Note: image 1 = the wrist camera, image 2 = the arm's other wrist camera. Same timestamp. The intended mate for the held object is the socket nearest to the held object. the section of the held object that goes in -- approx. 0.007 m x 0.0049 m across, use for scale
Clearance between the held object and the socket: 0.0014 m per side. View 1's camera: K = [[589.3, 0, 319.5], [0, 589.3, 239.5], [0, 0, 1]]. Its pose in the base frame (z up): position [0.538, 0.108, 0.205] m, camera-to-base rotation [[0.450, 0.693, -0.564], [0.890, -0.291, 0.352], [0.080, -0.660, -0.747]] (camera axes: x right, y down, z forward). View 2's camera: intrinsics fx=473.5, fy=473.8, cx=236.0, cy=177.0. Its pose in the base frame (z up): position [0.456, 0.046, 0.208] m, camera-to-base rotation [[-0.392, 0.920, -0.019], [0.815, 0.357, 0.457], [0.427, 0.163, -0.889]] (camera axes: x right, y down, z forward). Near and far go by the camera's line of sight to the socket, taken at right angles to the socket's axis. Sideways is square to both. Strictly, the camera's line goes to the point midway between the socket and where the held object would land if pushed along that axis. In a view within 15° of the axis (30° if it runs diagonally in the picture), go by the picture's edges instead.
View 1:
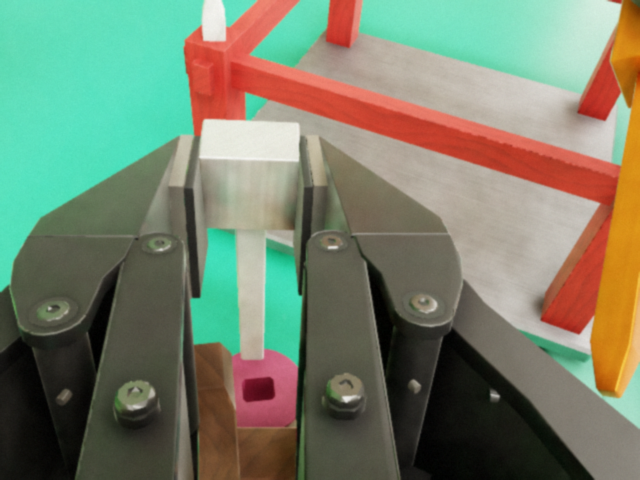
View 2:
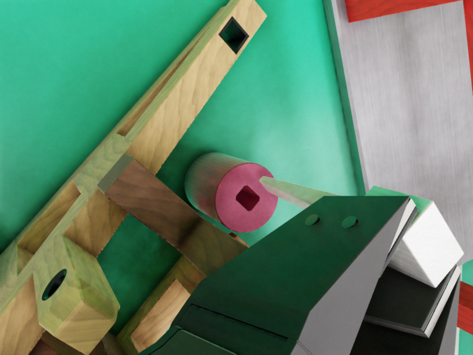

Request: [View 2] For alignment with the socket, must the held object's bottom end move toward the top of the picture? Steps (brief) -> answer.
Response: Leading end at [265, 183], socket at [247, 198]
Gap along the axis ≈ 5.7 mm
Pushed straight in, it lands at [258, 181]
Its miss has a component of 20.0 px toward the top of the picture
Scale that way ≈ 2.41 px/mm
Offset = 20.0 / 2.41 = 8.3 mm
Final answer: No

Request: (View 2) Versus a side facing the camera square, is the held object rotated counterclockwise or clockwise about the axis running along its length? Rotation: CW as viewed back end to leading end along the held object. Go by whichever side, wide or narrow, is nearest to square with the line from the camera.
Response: Clockwise

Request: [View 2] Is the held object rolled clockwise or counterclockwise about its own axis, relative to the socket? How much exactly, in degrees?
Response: 6° clockwise

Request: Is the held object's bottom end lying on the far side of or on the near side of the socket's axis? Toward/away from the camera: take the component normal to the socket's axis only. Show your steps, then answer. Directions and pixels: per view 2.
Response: View 2: leading end at [265, 183], socket at [247, 198]
View 1: leading end at [252, 356], socket at [258, 389]
Let g be the gap along the axis, d the offset away from view 2's camera, and s the offset downward in view 2
s ≈ -8.3 mm
In view 2 it looks 3.9 mm out along the axis: 0.49 g + 0.87 d + 0.04 s = 3.9
In view 1 it looks -1.9 mm across the axis (right is positive): 0.91 d + 0.41 s = -1.9
Solving: g = 5.7 mm, d = 1.7 mm
Final answer: Far side

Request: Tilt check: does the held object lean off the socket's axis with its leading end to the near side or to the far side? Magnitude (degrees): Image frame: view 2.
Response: 0°
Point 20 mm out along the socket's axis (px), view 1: [258, 356]
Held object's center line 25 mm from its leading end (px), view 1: [251, 310]
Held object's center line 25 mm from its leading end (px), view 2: [298, 195]
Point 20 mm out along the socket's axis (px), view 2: [271, 209]
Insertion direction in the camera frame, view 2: [-0.43, -0.16, 0.89]
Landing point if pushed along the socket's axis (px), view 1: [252, 365]
